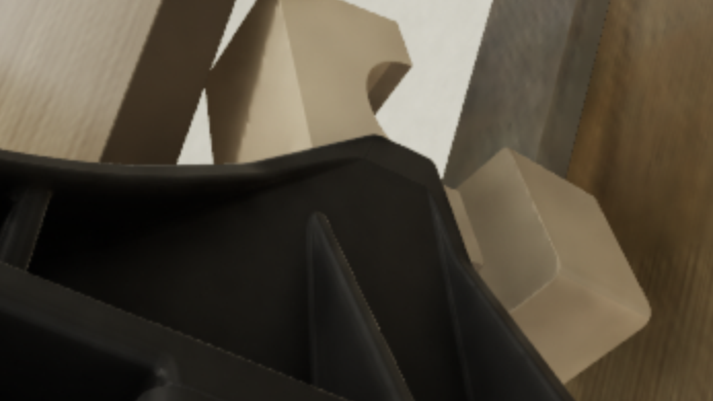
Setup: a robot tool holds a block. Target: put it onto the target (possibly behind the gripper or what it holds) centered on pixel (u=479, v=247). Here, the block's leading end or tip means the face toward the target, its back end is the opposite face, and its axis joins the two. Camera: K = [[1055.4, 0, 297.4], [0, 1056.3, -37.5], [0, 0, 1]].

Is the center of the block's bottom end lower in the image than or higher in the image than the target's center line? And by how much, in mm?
3.8 mm higher
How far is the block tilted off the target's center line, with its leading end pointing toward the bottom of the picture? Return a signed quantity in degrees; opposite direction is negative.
-8
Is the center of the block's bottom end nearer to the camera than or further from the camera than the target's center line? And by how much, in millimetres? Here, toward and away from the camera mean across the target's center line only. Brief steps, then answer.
Leading end at (392, 181), target at (479, 247)
Gap along the axis ≈ 23.2 mm
Pushed straight on, it lands at (475, 222)
Its miss has a component of 13.9 px further from the camera
Scale that way ≈ 3.83 px/mm
Offset = 13.9 / 3.83 = 3.6 mm
=> 3.6 mm further
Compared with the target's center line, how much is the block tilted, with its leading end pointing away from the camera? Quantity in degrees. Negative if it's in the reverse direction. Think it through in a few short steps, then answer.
Leading end at (392, 181)
20 mm back along its center line: (298, 150)
If it were straight, that would be at (312, 140)
The difference has a component of 10.0 px further from the camera
At about 3.32 px/mm, that's 10.0 / 3.32 = 3.0 mm
Its back end leans asin(3.0 / 20) = 9° that way, so its leading end points nearer to the camera
=> -9
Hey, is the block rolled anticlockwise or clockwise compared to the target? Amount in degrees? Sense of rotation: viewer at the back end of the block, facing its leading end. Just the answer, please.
0°
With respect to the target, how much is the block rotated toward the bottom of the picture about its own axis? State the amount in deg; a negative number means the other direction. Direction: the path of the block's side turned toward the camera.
0
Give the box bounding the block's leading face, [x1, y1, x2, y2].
[324, 21, 486, 375]
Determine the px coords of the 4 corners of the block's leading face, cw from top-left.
(397, 21), (486, 264), (386, 375), (324, 120)
